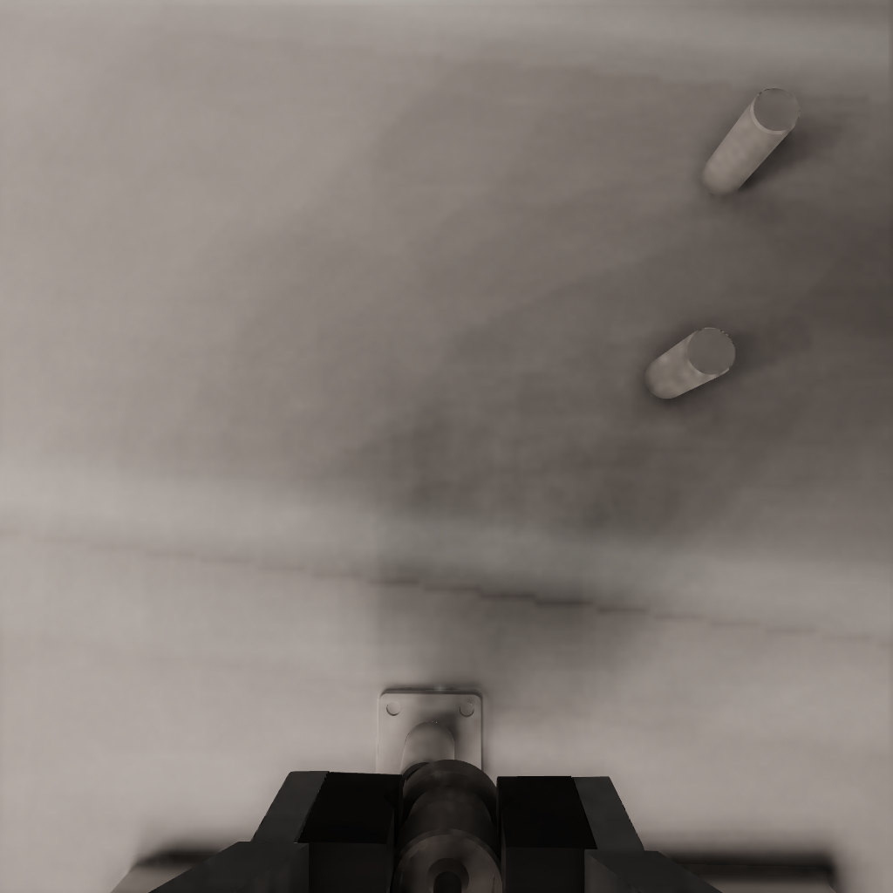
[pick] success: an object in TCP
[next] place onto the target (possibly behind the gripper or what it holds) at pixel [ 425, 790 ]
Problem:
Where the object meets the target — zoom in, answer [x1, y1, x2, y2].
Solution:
[350, 673, 570, 893]
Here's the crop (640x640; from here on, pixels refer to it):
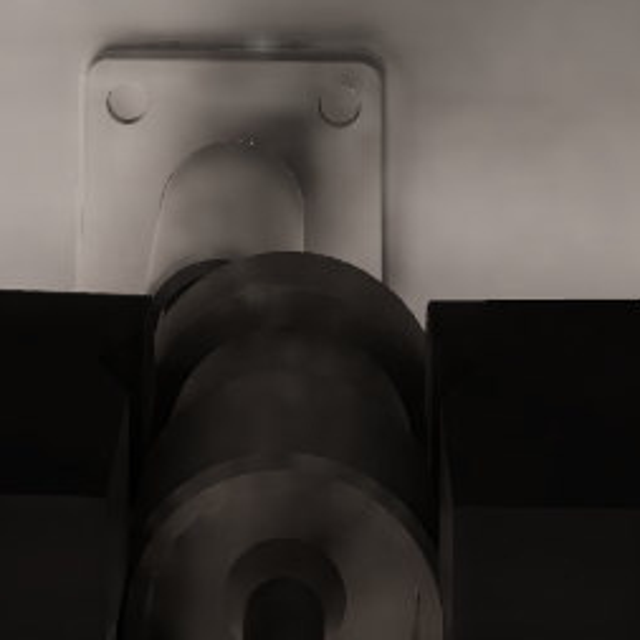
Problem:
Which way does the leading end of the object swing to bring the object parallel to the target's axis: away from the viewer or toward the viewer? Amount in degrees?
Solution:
Away, 5°
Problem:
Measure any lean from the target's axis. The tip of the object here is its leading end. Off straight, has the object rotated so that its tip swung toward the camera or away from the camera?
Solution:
Toward the camera
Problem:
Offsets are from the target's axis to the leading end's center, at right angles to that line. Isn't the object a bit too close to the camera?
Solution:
No
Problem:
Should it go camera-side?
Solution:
Yes.
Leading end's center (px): (291, 397)
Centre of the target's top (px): (218, 341)
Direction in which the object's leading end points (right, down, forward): [0.03, 0.00, 1.00]
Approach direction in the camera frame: [0.02, 0.09, 1.00]
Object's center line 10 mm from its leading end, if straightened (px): (288, 518)
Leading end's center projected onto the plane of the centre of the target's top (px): (291, 384)
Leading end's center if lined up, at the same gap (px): (217, 354)
